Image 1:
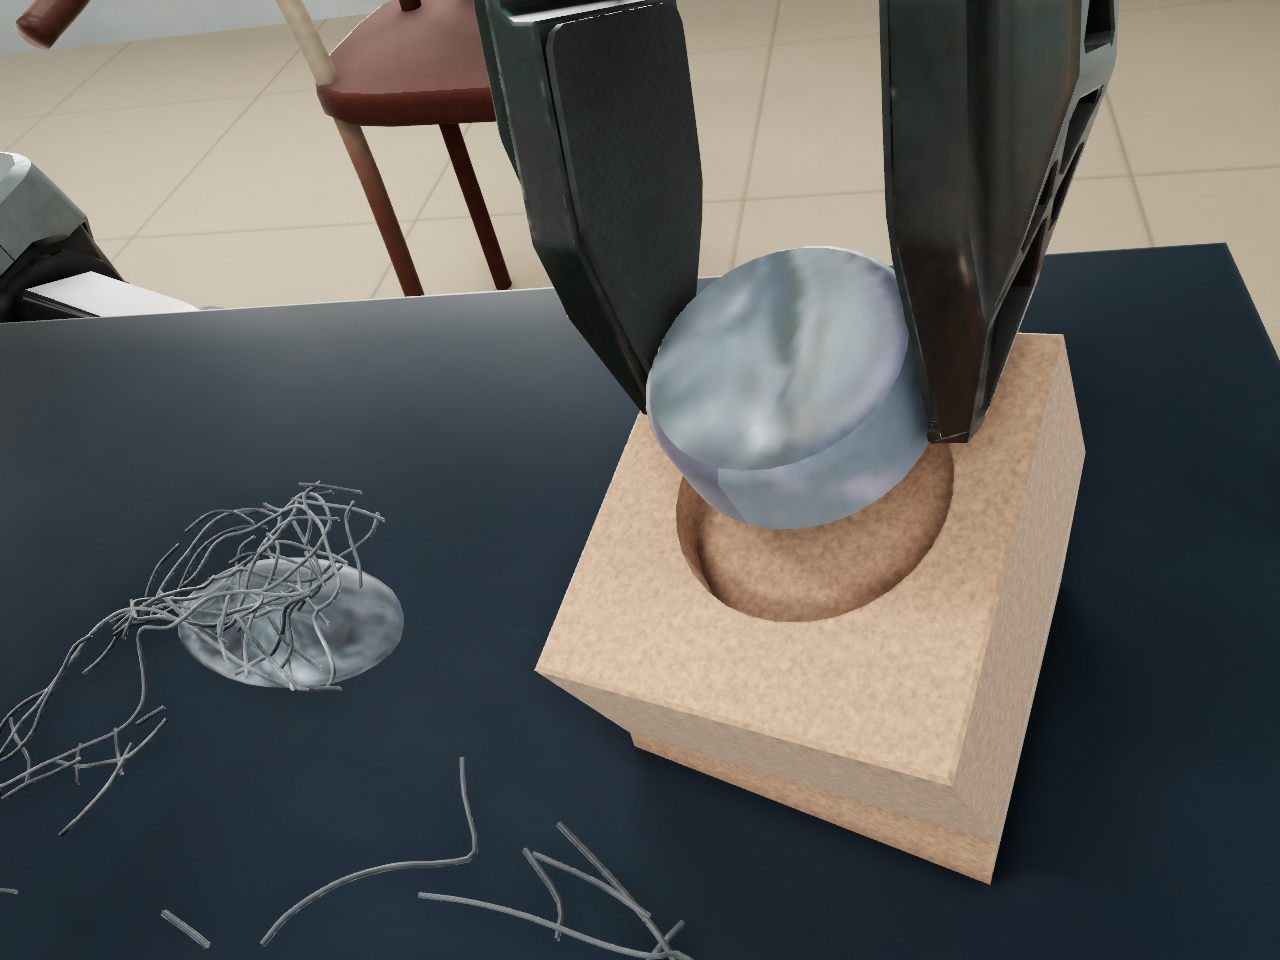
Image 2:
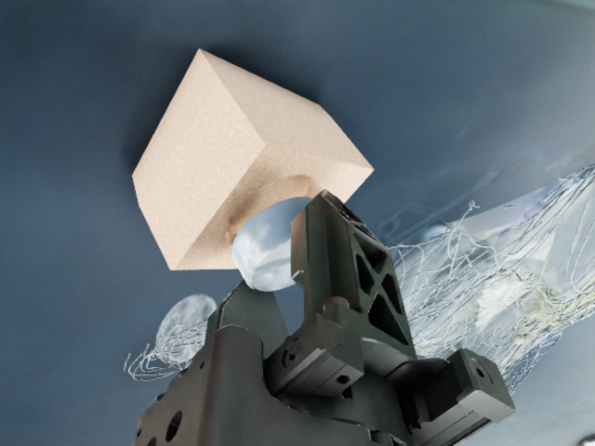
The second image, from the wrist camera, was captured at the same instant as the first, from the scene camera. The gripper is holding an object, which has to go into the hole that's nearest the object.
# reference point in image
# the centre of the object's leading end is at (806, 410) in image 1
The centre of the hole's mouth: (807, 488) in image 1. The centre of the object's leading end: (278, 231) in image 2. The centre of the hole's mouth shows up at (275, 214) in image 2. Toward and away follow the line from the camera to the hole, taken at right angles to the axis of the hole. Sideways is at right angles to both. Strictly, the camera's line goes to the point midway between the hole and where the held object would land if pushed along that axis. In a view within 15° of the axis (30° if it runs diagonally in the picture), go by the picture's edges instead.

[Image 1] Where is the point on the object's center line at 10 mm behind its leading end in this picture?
(782, 368)

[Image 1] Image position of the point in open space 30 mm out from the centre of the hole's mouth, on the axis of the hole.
(730, 369)

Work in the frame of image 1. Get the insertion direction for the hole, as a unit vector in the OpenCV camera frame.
[0.43, 0.47, 0.77]

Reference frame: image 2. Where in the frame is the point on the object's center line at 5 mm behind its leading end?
(284, 242)

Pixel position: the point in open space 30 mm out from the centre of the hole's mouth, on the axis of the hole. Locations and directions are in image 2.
(316, 276)

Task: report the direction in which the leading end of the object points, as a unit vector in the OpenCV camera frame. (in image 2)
[-0.48, -0.74, 0.48]

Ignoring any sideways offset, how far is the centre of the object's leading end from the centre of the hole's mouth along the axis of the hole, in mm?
10.4 mm

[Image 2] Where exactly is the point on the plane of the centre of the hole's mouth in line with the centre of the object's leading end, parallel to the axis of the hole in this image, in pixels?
(264, 210)

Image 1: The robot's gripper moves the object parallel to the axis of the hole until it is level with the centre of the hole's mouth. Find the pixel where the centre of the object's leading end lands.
(828, 449)

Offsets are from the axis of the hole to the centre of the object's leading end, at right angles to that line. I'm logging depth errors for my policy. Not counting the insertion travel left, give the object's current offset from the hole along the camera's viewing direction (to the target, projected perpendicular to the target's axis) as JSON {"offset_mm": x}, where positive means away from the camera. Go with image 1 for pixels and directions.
{"offset_mm": 3.9}

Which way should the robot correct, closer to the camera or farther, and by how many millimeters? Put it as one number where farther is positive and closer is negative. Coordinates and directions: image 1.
-3.9 mm

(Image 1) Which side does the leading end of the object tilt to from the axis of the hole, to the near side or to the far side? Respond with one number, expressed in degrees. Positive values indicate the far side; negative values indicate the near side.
-0.9

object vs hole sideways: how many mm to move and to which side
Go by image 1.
5.4 mm, left

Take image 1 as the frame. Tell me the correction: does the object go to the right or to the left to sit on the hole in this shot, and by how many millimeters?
To the left, 5.4 millimeters

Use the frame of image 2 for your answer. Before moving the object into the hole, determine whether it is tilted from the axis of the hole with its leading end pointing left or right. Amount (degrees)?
Right, 0.8°

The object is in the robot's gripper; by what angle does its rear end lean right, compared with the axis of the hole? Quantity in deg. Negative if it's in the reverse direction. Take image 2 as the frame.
-0.8

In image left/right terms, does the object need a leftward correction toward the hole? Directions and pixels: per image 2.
No

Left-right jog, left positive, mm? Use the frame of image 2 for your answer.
-2.5 mm
